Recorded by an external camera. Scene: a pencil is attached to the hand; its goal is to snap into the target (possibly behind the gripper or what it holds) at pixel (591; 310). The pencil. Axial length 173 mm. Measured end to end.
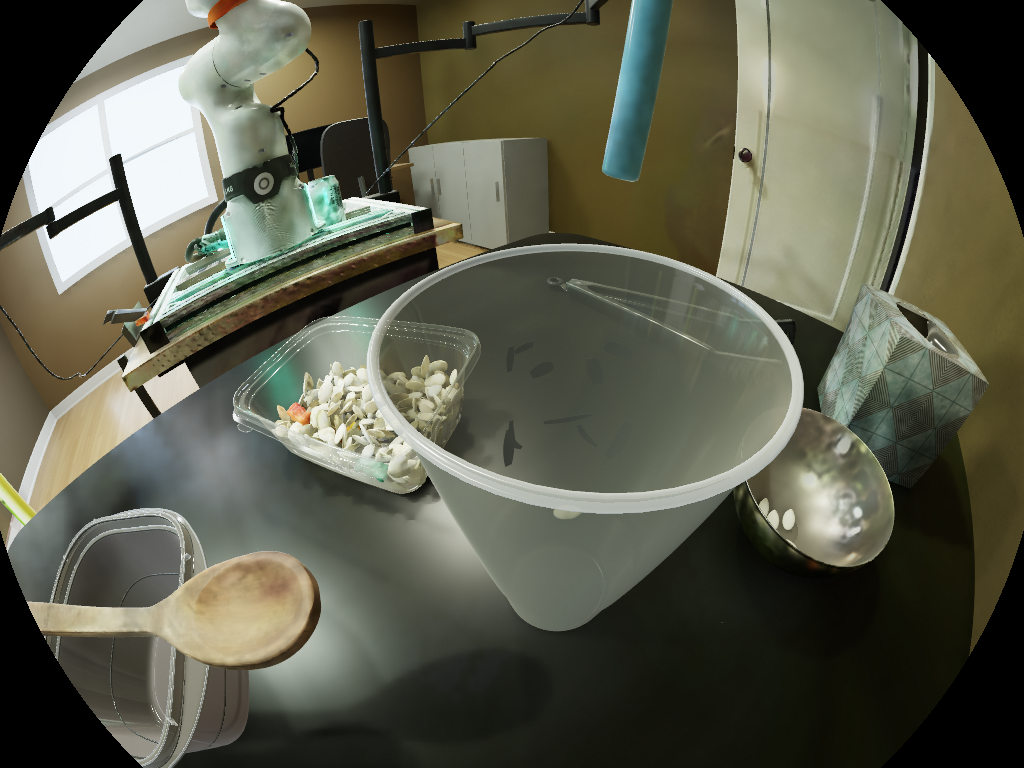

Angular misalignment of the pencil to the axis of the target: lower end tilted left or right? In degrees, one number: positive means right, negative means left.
-10
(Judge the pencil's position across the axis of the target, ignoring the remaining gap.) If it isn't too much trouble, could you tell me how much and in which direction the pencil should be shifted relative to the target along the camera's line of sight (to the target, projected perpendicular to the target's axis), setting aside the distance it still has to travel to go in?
4.0 mm away from the camera
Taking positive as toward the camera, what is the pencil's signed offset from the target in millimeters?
+4.0 mm
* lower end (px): (619, 178)
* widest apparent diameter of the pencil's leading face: 38 px
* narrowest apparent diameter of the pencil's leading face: 3 px
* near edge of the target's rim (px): (562, 490)
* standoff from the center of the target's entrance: 29.9 mm
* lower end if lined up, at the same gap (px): (598, 174)
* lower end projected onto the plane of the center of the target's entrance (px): (608, 321)
